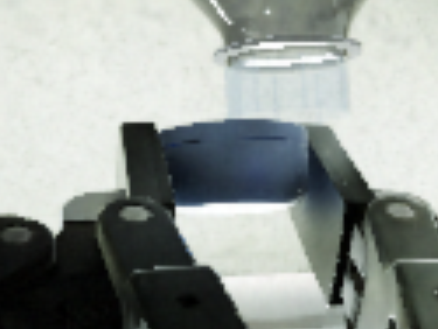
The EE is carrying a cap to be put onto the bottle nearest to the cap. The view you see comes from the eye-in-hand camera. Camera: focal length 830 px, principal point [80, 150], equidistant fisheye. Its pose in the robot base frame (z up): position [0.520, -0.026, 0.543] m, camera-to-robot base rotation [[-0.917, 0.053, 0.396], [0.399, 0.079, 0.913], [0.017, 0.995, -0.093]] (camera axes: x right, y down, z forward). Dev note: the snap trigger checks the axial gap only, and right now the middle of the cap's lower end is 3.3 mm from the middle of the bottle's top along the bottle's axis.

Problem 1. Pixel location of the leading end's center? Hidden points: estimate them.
[228, 134]

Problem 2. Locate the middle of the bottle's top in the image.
[290, 118]

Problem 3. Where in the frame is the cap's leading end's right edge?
[307, 129]

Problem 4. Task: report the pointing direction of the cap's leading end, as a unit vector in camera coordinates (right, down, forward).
[-0.02, -0.99, 0.17]

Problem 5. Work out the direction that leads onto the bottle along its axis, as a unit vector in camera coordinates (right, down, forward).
[-0.02, -1.00, 0.09]

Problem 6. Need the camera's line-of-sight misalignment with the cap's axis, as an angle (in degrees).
80°

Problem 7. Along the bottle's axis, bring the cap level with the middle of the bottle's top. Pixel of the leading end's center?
[227, 118]

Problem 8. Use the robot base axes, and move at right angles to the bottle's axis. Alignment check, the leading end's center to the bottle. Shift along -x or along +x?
-x

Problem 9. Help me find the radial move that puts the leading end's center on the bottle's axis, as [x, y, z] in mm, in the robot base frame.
[-11.8, 7.4, 0.0]

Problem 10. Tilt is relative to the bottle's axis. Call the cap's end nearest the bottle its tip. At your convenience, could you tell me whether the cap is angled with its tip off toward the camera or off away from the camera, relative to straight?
Away

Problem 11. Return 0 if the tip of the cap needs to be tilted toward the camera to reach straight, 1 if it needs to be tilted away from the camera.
0

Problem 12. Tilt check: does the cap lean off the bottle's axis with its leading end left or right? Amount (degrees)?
left, 1°

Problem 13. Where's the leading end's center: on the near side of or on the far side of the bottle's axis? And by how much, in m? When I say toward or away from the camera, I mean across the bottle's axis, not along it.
Unclear from this view: probably between 0.019 m to the near side and 0.005 m to the far side. A closer look or another angle would help.

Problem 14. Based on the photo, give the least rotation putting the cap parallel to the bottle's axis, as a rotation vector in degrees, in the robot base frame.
[-4, 2, 0]
